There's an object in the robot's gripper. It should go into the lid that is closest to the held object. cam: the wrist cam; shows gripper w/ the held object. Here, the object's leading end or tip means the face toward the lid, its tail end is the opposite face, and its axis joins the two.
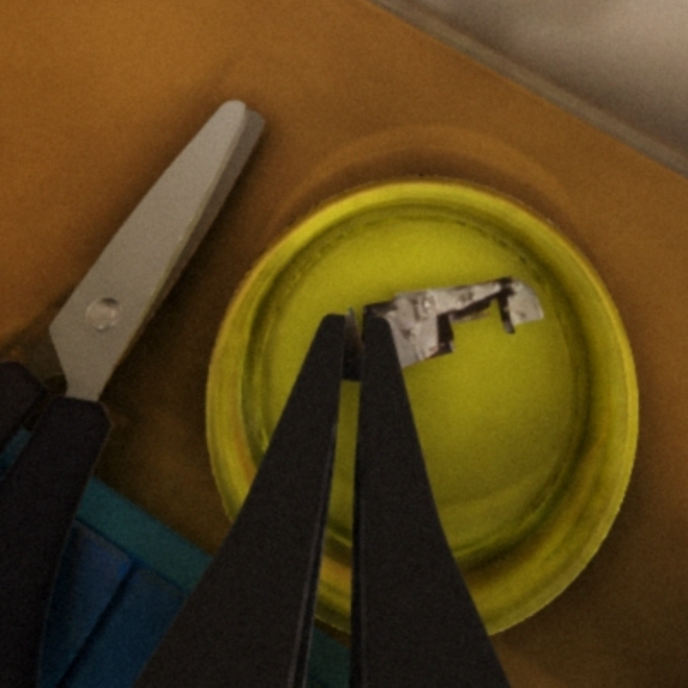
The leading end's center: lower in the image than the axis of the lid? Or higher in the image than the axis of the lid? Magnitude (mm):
Higher, 9 mm
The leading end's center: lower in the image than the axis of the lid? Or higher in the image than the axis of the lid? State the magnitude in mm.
Higher, 9 mm
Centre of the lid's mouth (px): (427, 388)
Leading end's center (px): (348, 335)
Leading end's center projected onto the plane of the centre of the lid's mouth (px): (348, 335)
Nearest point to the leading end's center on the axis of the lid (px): (428, 389)
